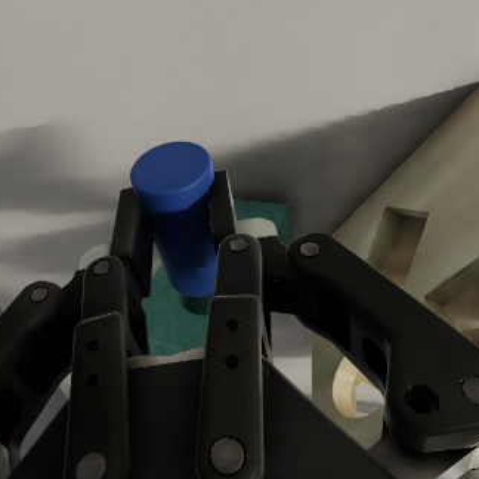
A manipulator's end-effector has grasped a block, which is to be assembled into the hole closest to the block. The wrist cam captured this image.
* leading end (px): (200, 269)
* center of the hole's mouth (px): (209, 289)
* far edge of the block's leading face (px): (193, 246)
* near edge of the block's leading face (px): (208, 296)
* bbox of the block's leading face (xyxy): [168, 244, 233, 297]
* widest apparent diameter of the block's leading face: 66 px
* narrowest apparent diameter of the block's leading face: 52 px
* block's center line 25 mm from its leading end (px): (189, 231)
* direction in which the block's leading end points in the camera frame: [0.21, 0.71, 0.67]
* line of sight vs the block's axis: 39 deg
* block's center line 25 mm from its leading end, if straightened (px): (188, 228)
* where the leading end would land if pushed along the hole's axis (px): (209, 300)
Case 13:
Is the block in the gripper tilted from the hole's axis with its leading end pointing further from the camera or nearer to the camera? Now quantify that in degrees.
further, 5 deg
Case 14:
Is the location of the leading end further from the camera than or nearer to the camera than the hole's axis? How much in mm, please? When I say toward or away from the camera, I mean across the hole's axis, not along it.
nearer, 6.9 mm
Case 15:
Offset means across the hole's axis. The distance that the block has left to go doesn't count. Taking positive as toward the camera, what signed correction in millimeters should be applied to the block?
-6.9 mm
